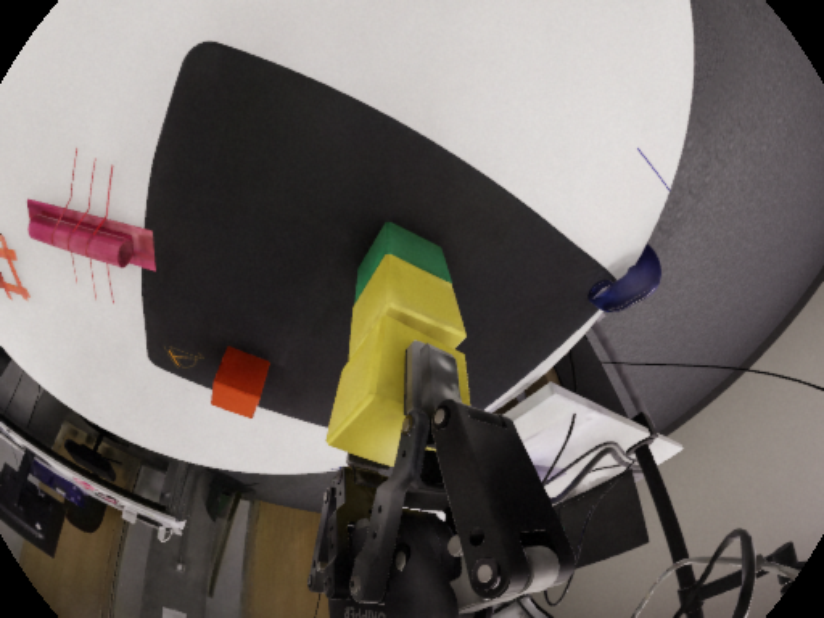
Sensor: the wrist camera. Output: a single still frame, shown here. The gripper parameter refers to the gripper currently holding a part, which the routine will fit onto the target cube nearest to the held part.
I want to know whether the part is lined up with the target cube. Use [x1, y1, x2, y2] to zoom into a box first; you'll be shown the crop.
[290, 250, 510, 470]
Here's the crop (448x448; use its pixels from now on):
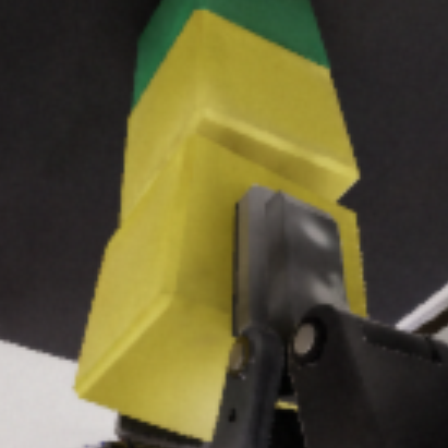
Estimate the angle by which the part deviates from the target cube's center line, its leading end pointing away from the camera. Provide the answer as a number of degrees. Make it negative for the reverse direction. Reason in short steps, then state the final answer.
Leading end at [227, 228]
30 mm back along its center line: [220, 320]
If it were straight, that would be at [234, 324]
The difference has a component of 4.1 px nearer to the camera
At about 2.24 px/mm, that's 4.1 / 2.24 = 1.8 mm
Its rear end leans asin(1.8 / 30) = 3° that way, so its leading end points further from the camera
=> +3
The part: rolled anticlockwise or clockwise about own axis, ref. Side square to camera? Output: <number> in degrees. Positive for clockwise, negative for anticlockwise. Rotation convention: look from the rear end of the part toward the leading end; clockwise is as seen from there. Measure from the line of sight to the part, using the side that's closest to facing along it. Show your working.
Across its leading end, its midline runs from [146, 190] to [302, 262]
Square to the camera, that would run from [136, 220] to [319, 235]
So it's rolled about 28° clockwise
=> +28
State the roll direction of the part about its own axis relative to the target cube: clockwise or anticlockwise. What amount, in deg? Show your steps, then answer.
Across its leading end, its midline runs from [146, 190] to [302, 262]
Matched to the target cube, that would run from [145, 191] to [303, 261]
So it's rolled about 1° clockwise
=> Clockwise, 1 deg
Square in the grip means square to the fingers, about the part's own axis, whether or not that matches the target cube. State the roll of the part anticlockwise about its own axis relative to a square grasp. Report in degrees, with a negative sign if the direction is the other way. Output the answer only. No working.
0
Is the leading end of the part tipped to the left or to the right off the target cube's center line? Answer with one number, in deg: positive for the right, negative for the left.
+6
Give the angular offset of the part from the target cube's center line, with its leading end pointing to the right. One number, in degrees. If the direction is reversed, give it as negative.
+6
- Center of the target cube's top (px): [237, 206]
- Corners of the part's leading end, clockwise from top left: [193, 127], [358, 210], [254, 305], [107, 242]
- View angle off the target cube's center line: 48 deg
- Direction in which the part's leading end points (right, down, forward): [0.03, -0.60, 0.80]
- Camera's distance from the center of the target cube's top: 17.7 cm
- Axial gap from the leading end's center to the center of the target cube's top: 5.6 mm
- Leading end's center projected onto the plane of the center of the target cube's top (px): [226, 213]
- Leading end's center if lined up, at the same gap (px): [238, 222]
